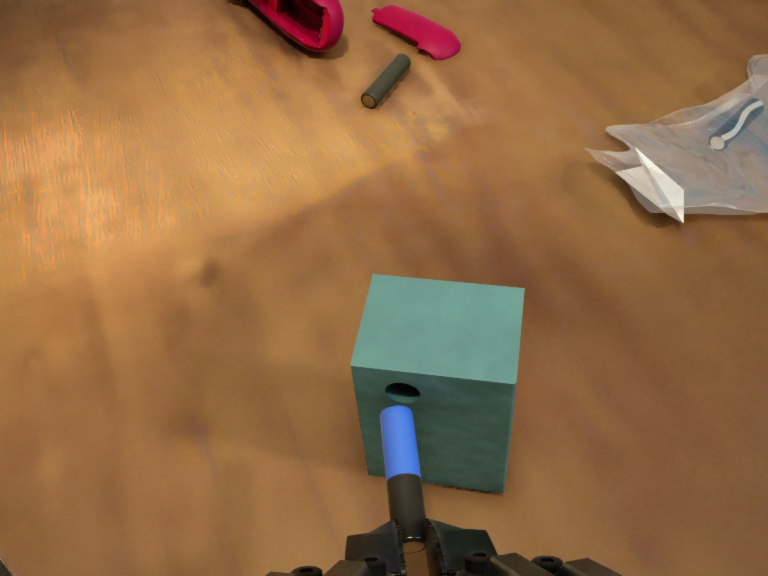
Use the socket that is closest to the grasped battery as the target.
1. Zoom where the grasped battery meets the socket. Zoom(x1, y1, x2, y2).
zoom(300, 350, 470, 520)
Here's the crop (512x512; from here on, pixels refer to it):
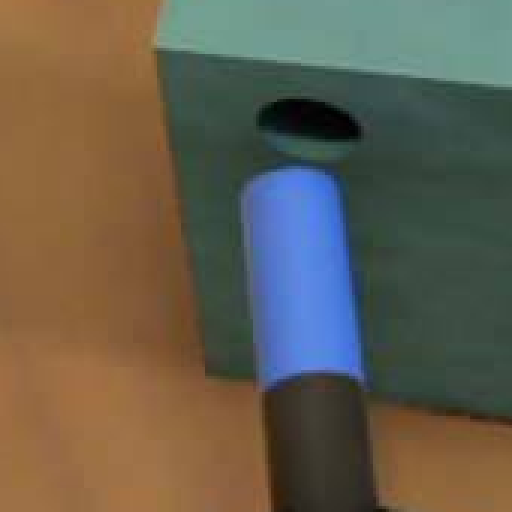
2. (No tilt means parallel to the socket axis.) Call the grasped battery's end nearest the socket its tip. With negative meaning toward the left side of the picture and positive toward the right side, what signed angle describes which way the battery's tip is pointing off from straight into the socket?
-15°
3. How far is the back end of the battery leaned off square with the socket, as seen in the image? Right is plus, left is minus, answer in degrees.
15°
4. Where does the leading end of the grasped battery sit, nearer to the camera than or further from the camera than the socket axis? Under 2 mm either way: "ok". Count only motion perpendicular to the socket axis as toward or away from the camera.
Further
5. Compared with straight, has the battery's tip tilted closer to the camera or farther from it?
Farther from the camera.
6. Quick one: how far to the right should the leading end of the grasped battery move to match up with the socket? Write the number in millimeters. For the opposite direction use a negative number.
1.1
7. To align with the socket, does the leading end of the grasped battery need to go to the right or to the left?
Right
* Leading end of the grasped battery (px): [288, 182]
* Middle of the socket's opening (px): [309, 129]
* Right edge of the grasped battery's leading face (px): [337, 181]
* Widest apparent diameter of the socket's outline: 108 px
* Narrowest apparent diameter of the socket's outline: 58 px
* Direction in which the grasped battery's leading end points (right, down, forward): [-0.09, -0.76, 0.65]
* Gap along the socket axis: 5.0 mm
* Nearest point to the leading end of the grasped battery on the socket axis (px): [301, 170]
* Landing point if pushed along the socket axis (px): [296, 143]
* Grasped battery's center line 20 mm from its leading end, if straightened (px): [254, 354]
